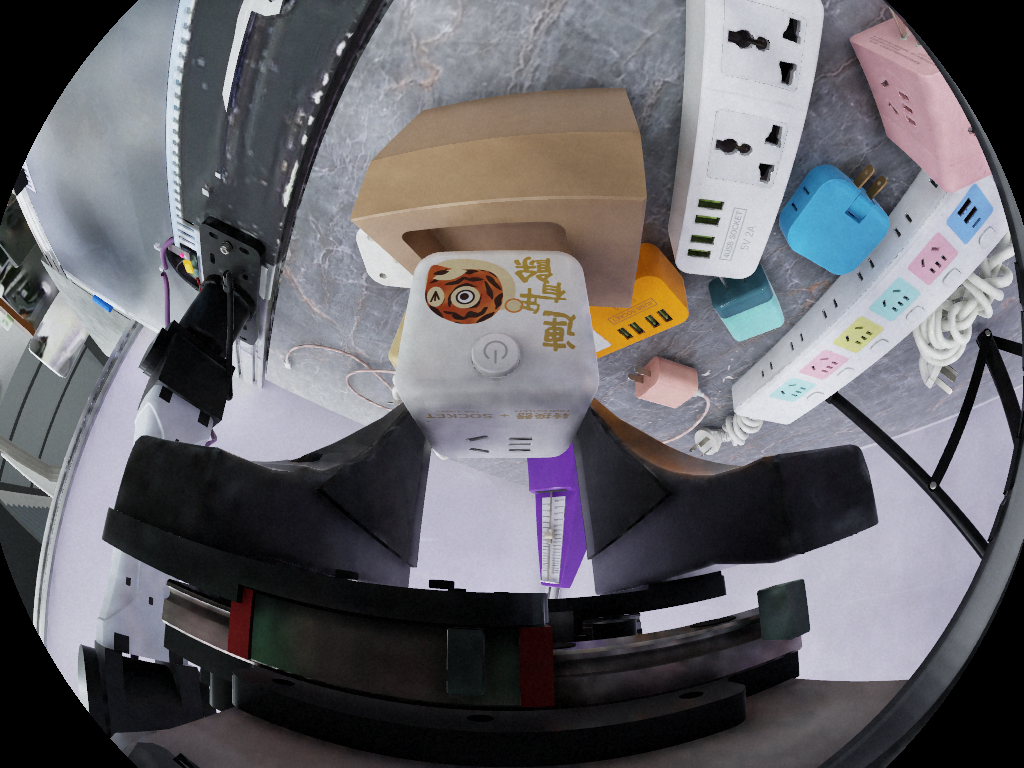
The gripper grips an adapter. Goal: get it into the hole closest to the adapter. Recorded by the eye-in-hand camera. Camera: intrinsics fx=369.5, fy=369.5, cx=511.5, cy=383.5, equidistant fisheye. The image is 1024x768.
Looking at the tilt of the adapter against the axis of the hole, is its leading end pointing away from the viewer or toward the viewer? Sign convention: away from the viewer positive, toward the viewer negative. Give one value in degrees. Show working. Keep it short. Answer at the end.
If it were straight, the adapter would be seen about 69° from end-on
It's seen about 50° from end-on
Its back end leans 69 - 50 = 19° toward the viewer, so its leading end points away from the viewer
Answer: +19

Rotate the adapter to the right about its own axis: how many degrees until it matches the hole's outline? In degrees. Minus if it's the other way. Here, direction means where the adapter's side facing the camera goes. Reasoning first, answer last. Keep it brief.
Across its leading end, its midline runs from [439, 299] to [560, 298]
Matched to the hole, that would run from [443, 307] to [560, 289]
So it's rolled about 13° to the right
Answer: -13

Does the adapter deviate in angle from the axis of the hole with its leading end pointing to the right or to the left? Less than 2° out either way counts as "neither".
left
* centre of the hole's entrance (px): [497, 265]
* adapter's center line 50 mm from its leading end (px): [498, 415]
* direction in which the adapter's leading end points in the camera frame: [-0.01, -0.89, 0.45]
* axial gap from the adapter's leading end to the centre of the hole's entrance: 15.0 mm
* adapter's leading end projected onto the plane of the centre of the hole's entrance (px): [504, 265]
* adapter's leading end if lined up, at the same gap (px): [493, 298]
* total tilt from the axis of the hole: 19°
